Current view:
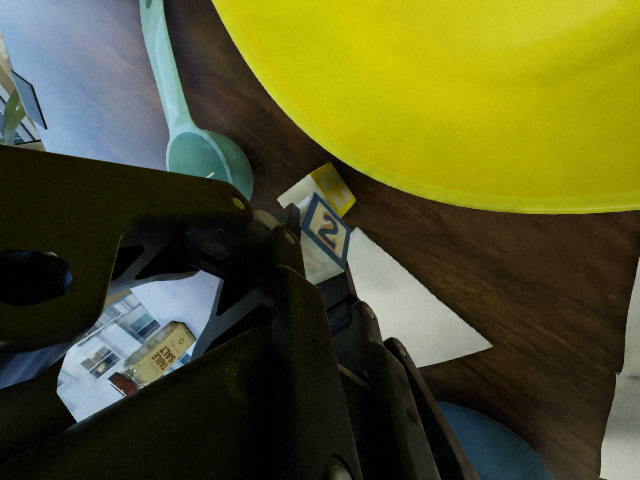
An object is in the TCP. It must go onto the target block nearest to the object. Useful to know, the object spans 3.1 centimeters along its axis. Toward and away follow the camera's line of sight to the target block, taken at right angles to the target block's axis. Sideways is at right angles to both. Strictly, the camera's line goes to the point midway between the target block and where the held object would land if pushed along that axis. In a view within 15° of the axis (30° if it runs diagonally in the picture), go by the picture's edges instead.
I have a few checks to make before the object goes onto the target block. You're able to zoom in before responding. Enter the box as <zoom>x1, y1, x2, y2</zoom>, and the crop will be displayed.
<zoom>220, 130, 390, 300</zoom>
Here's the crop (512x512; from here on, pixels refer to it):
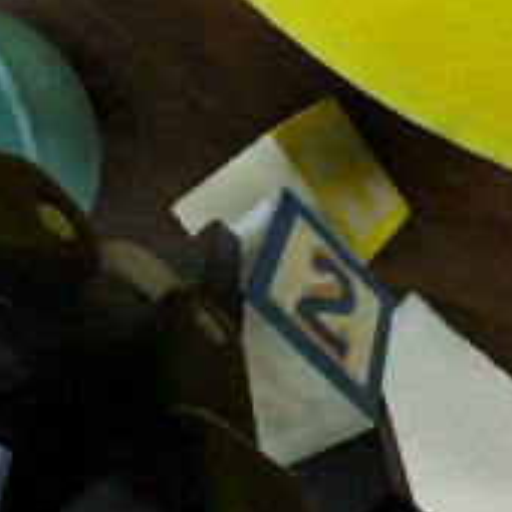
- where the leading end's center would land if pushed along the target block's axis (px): [297, 270]
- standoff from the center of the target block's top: 6.0 mm
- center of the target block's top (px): [262, 237]
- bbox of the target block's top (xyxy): [167, 129, 365, 328]
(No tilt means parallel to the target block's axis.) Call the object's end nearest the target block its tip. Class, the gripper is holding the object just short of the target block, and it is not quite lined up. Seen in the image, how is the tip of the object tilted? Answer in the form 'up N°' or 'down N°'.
up 15°
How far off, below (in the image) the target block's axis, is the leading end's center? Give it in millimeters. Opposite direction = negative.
9.1
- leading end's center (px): [283, 285]
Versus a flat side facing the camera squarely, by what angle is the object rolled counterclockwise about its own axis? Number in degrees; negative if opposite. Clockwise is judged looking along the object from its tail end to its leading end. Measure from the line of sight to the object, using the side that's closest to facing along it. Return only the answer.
-29
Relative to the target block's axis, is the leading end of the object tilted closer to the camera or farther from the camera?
farther
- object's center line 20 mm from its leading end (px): [256, 357]
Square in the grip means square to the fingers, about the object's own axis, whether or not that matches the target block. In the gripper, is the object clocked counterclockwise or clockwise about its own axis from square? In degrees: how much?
counterclockwise, 1 deg
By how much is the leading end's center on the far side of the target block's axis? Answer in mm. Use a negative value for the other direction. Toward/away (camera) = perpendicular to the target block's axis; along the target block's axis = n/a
-0.7
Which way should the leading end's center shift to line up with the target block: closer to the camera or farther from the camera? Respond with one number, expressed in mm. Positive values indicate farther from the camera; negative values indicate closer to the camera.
0.7
